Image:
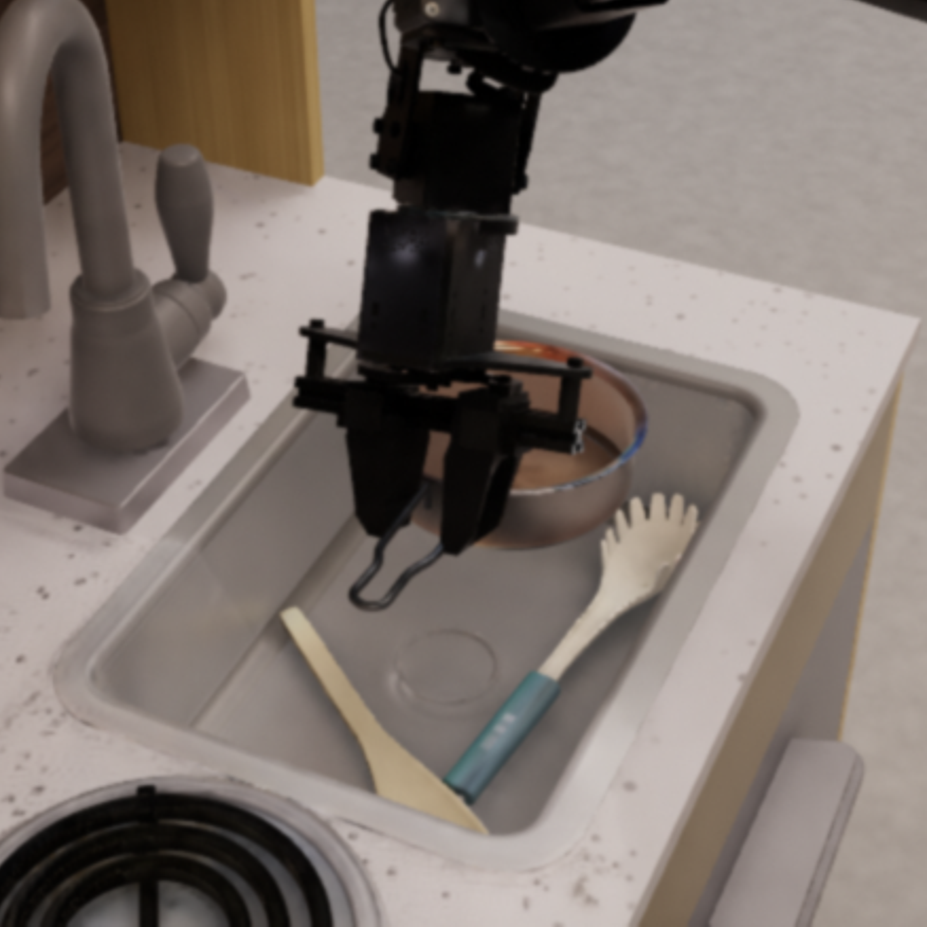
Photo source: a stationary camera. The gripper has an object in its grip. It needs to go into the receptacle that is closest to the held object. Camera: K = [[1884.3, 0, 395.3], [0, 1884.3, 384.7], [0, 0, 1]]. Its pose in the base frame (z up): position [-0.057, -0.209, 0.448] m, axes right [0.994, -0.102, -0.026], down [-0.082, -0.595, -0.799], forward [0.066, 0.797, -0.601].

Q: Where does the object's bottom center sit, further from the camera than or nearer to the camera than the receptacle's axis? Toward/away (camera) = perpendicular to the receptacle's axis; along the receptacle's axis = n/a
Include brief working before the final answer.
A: Bottom at (505, 480), receptacle at (451, 528)
Gap along the axis ≈ 12.9 mm
Pushed straight in, it lands at (505, 507)
Its miss has a component of 20.4 px further from the camera
Scale that way ≈ 1.83 px/mm
Offset = 20.4 / 1.83 = 11.1 mm
=> Further
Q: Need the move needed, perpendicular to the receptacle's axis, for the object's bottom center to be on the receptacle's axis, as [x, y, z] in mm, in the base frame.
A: [-20.8, -8.4, 0.0]
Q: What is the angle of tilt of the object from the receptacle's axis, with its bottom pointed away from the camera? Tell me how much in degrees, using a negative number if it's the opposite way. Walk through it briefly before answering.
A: Bottom at (505, 480)
10 mm back along its center line: (506, 457)
If it were straight, that would be at (505, 458)
The difference has a component of 1.5 px further from the camera
At about 1.78 px/mm, that's 1.5 / 1.78 = 0.8 mm
Its tail end leans asin(0.8 / 10) = 5° that way, so its bottom points nearer to the camera
=> -5
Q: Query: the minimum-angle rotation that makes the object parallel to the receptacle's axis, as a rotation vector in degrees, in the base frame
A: [5, -1, 0]
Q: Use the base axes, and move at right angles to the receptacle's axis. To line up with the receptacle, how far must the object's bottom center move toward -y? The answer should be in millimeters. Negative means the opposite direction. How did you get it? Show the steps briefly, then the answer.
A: Move to the right ≈ -19.5 mm, along [0.99, -0.14, 0.00]
Move further from the camera ≈ -11.1 mm, along [0.14, 0.99, 0.00]
y: -19.5 × -0.14 + -11.1 × 0.99 = -8.3 mm
=> +8.3
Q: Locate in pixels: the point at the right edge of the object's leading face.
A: (627, 481)
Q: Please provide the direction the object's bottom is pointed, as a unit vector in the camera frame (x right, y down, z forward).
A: [0.01, 0.85, 0.53]
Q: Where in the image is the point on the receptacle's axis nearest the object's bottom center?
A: (450, 500)
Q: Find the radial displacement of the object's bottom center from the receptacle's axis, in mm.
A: 22.4
